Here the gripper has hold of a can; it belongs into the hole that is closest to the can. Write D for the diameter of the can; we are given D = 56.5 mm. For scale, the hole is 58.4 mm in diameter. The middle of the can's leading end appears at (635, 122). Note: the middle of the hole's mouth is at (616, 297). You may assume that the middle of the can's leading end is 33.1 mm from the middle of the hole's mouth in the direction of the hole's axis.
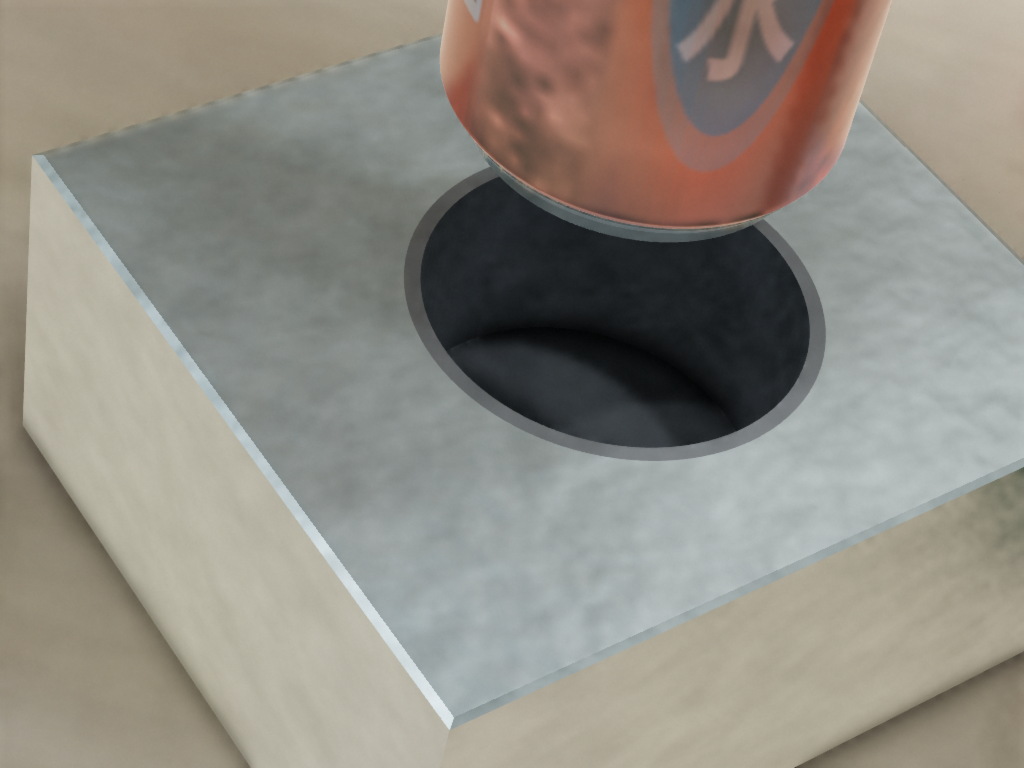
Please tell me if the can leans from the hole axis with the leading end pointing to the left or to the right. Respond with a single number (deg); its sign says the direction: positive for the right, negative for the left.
1
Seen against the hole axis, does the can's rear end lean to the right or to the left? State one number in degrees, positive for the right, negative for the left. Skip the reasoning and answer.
-1
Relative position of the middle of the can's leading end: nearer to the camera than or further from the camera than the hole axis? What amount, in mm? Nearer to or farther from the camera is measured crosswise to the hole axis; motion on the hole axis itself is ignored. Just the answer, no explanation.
0 mm
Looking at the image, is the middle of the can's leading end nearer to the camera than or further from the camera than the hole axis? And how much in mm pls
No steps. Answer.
0 mm
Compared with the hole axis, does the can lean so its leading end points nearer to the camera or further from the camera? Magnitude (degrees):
0°
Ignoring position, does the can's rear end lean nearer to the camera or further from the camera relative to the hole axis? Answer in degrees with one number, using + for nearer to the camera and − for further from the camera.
0
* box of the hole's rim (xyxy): [420, 162, 809, 447]
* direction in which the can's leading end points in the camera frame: [-0.15, 0.67, 0.72]
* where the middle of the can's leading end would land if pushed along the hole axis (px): (590, 290)
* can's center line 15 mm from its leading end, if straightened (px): (657, 39)
